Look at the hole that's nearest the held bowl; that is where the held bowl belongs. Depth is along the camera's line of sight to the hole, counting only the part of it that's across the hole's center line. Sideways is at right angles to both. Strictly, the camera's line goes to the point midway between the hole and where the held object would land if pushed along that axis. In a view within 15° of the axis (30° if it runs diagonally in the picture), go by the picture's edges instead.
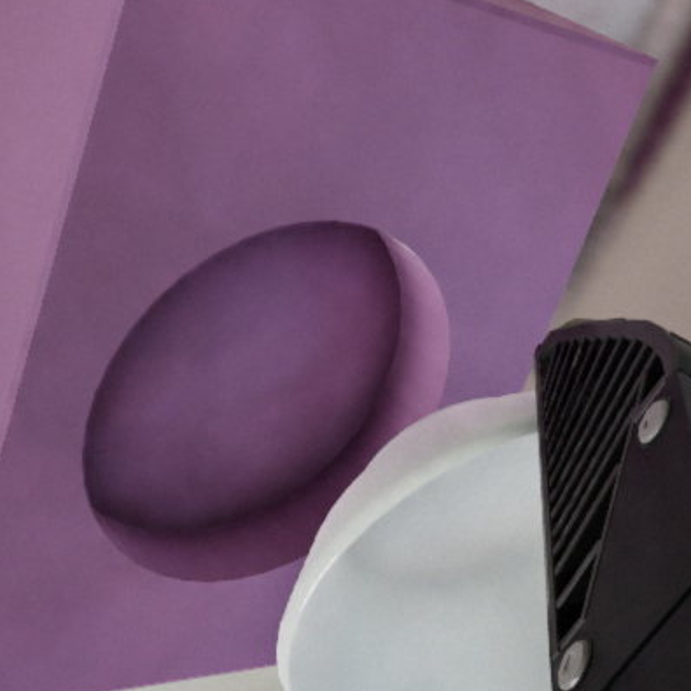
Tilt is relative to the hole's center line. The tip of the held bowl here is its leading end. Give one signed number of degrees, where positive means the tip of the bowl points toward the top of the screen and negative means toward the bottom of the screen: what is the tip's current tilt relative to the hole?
15
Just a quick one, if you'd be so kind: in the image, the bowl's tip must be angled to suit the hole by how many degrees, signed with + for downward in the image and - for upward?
+15°
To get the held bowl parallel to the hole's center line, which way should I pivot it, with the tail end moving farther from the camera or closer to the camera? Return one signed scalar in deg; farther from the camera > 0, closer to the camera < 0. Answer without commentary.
1
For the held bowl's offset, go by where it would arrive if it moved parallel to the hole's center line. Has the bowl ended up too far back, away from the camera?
Yes
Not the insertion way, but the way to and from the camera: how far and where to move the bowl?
20 mm closer to the camera
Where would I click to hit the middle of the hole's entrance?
(283, 410)
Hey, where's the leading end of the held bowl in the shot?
(458, 483)
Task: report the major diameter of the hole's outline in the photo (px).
419 px
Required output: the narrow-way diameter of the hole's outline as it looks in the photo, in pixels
298 px
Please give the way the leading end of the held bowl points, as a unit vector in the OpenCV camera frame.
[-0.40, -0.62, 0.67]
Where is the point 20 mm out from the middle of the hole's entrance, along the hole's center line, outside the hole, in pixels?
(353, 479)
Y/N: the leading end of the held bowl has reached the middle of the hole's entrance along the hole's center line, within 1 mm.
no
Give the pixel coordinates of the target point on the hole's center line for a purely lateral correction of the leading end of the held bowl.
(349, 475)
